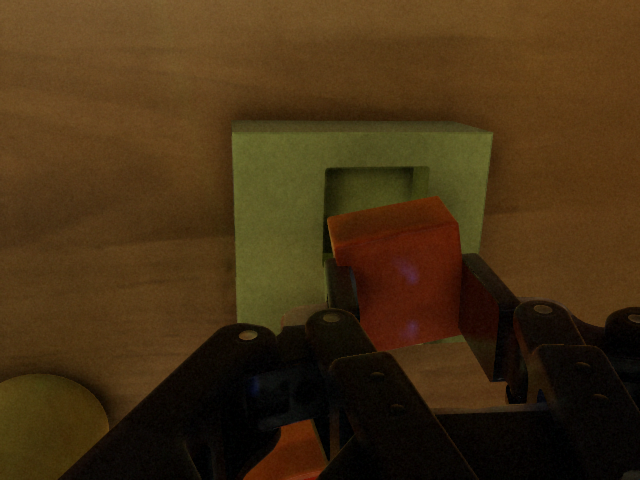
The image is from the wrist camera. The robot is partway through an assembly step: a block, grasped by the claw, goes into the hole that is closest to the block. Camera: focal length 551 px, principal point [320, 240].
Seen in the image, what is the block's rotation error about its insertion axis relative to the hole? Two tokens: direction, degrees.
anticlockwise 12

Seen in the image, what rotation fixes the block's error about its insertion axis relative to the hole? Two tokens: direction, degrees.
clockwise 12

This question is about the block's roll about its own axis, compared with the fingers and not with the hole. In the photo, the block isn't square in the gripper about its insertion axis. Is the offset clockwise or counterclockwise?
Counterclockwise

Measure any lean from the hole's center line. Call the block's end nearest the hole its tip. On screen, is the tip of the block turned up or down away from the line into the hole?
up

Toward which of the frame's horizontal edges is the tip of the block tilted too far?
Toward the top edge

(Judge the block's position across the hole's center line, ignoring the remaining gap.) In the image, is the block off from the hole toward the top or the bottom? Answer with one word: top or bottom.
bottom

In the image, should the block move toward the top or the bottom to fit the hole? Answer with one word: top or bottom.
top

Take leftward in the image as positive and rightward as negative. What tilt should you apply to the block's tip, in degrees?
7°

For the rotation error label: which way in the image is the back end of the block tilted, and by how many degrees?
Left, 7°

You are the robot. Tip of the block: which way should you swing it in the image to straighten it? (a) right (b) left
b

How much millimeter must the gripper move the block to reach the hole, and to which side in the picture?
0.9 mm to the left

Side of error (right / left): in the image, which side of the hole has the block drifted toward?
Right
